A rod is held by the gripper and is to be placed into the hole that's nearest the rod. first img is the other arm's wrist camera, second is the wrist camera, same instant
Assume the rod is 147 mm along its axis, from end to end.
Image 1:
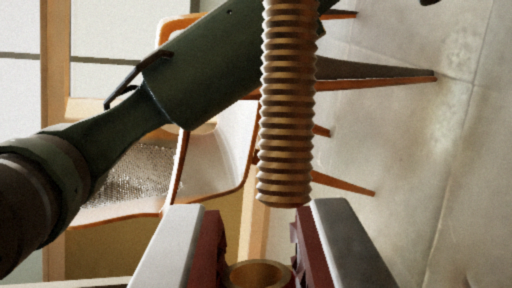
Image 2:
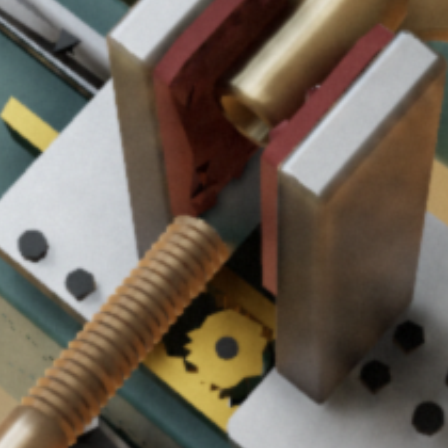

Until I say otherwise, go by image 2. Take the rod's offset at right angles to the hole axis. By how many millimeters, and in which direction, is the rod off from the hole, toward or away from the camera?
2.6 mm away from the camera

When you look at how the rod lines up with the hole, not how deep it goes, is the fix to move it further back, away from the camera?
No

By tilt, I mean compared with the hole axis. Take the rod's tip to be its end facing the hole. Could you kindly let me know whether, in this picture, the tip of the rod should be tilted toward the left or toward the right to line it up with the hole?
The tip should be tilted toward the right.

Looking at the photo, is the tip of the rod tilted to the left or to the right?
To the left.

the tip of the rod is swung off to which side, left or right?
left

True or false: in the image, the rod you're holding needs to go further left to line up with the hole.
True

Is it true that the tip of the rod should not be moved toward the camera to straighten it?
No

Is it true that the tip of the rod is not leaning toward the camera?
Yes
